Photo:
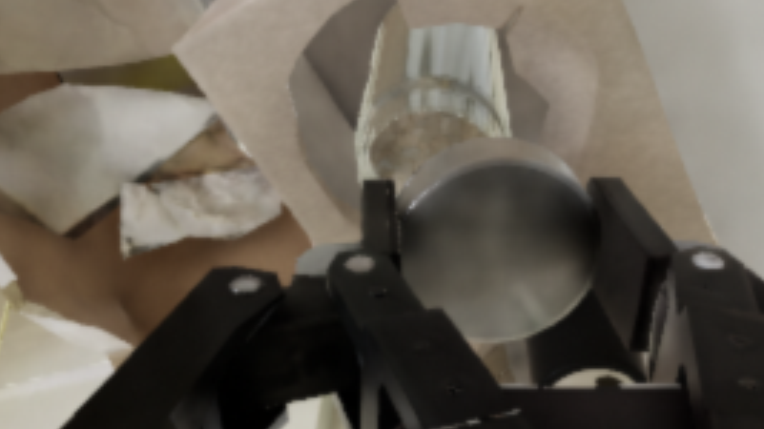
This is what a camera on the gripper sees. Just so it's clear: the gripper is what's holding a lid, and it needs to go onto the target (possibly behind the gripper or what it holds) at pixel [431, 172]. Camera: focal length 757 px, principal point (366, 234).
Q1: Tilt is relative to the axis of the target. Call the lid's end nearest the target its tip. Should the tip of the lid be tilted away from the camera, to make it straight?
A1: No
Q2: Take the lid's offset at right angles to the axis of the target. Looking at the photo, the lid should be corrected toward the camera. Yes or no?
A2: No
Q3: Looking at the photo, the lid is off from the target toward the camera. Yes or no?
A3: Yes
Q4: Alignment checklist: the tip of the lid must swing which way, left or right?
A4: right
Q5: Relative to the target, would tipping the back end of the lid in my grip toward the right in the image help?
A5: No
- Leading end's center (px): (488, 230)
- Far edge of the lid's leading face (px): (490, 314)
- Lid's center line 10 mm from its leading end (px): (495, 250)
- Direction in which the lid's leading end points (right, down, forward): [-0.02, -0.44, 0.90]
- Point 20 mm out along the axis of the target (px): (429, 214)
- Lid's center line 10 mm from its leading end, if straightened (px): (490, 256)
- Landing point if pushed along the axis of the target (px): (483, 163)
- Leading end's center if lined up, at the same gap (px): (429, 239)
